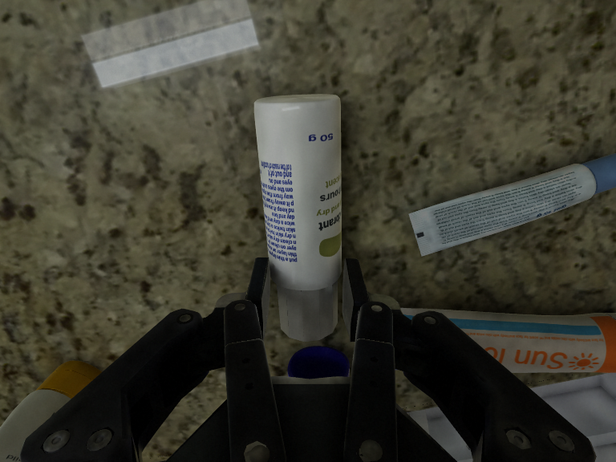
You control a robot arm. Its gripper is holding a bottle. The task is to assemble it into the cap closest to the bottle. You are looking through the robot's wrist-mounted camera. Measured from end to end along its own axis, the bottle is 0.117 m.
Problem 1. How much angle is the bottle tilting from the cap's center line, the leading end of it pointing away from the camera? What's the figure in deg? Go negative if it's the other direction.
7.4
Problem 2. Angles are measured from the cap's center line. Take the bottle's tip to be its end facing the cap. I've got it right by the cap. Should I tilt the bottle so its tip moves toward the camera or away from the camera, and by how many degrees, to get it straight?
Tip toward the camera, 7.4°
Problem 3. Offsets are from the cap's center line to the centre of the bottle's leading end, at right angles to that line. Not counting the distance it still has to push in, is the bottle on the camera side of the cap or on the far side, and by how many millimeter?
On the camera side, 2 mm.
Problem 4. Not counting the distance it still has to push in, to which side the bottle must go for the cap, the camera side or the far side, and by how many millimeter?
To the far side, 2 mm.
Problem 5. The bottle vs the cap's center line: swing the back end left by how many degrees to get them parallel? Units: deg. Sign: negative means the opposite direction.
-0.4
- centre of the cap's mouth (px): (318, 365)
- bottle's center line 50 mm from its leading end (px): (304, 242)
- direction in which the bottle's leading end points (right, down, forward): [0.04, 0.90, 0.44]
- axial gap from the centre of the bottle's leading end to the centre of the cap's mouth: 32 mm
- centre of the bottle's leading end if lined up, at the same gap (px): (317, 318)
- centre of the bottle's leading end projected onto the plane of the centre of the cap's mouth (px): (310, 367)
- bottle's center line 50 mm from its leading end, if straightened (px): (305, 236)
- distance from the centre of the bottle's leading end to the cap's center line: 5 mm
